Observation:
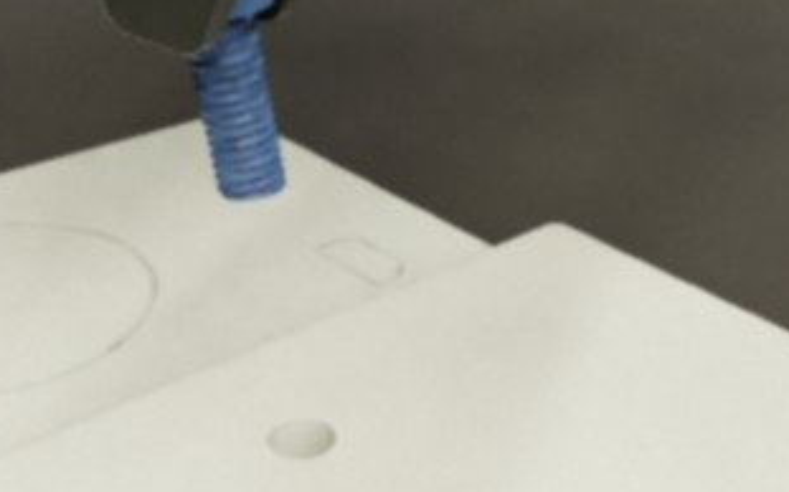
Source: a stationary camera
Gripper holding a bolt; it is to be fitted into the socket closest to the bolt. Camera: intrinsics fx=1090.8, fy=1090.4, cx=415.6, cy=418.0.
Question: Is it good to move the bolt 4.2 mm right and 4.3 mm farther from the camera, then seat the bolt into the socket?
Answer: Not yet. That move goes the wrong way. Swing the bolt's tail end 7.0 degrees right and 4.0 degrees closer to the camera, pivoting on its bottom. Move the bolt 4.2 mm right and 4.3 mm closer to the camera. Then slide it straight in.
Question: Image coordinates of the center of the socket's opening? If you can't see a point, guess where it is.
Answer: [301, 437]
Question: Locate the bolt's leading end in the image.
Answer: [252, 187]
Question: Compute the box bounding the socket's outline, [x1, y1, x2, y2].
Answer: [267, 417, 335, 457]
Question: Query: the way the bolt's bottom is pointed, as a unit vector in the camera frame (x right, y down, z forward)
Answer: [0.11, 0.83, 0.55]
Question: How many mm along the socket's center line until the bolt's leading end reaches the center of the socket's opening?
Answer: 34.2 mm
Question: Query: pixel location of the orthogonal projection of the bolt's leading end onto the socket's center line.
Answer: [289, 202]
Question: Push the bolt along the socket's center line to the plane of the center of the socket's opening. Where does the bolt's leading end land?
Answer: [269, 419]
